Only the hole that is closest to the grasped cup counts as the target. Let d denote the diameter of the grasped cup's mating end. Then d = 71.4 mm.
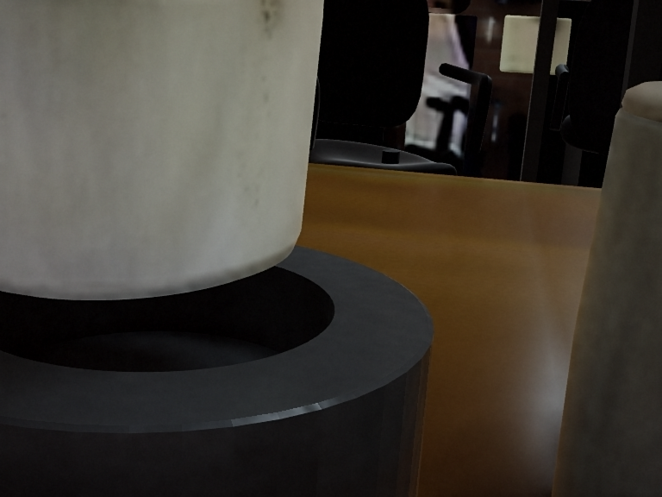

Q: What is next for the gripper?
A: Swing the grasped cup's top 4° right, pivoting on its leading end. Move the grasped cup 4.6 mm right. Then guide it straight in.
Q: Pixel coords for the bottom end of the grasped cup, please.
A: (131, 253)
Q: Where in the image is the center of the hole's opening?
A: (154, 299)
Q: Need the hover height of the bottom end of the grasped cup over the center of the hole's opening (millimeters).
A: 9.8 mm
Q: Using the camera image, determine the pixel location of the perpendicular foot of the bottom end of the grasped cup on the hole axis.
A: (155, 252)
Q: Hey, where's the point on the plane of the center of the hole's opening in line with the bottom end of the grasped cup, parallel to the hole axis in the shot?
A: (131, 299)
